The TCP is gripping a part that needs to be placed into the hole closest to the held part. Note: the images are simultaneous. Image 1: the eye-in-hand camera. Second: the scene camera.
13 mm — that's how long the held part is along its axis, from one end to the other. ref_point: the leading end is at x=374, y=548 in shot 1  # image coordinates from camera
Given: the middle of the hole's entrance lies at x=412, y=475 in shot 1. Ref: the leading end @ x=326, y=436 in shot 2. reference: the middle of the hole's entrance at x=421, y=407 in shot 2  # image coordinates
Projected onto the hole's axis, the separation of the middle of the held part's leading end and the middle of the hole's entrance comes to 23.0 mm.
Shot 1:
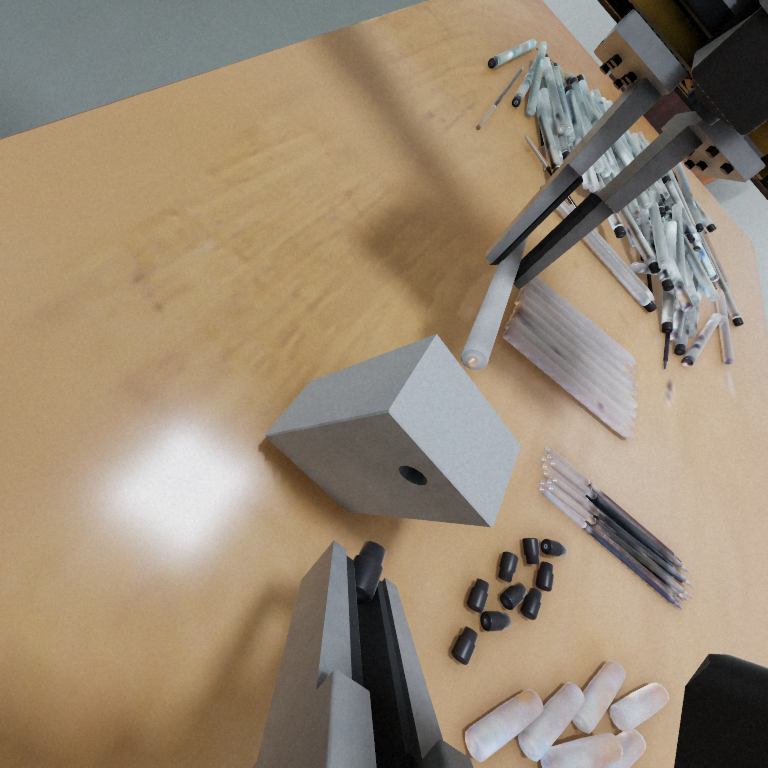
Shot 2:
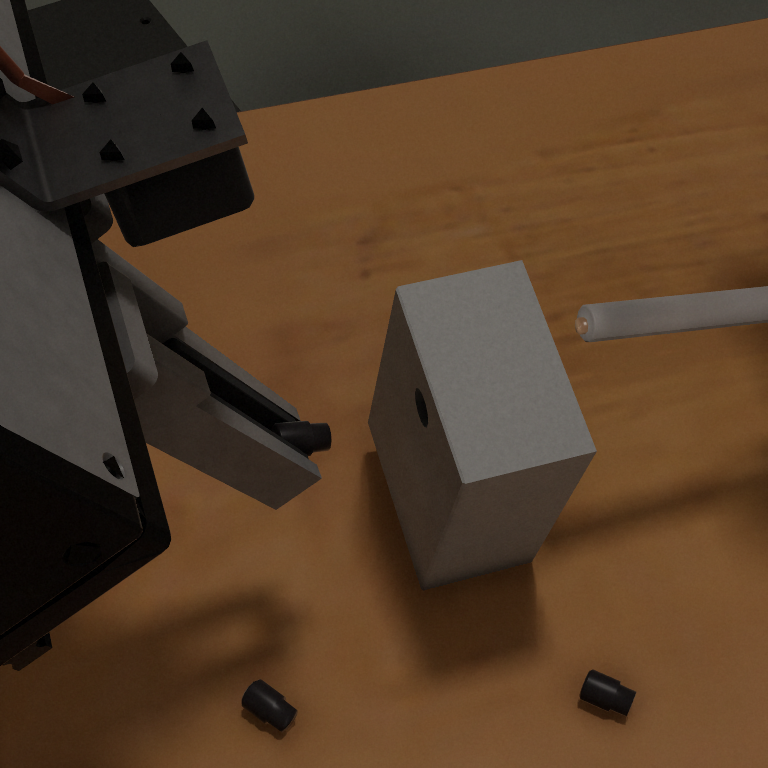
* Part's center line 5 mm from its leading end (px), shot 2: x=306, y=438
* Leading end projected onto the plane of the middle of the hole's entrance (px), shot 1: x=411, y=477
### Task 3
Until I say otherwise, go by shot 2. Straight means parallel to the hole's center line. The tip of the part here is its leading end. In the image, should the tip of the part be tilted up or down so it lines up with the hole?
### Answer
up
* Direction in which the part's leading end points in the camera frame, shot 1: [0.35, -0.59, 0.73]
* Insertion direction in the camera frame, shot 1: [0.46, -0.68, 0.56]
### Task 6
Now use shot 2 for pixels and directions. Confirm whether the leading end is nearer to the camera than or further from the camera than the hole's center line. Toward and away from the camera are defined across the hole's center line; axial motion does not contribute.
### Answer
Further
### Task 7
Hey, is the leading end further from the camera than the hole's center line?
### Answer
Yes
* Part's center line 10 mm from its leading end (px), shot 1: x=360, y=584
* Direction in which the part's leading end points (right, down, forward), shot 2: [0.93, -0.07, 0.37]
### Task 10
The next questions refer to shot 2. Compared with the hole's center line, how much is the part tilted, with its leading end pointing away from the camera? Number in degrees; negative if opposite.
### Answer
+10.0
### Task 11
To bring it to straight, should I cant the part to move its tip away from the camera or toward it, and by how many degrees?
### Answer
Tip toward the camera, 10.0°
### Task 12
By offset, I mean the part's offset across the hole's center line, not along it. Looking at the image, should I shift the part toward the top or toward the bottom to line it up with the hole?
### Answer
Shift it toward the top of the image.
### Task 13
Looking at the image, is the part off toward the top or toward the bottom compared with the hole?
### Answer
It's off toward the bottom of the image.
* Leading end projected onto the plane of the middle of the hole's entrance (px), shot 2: x=422, y=414
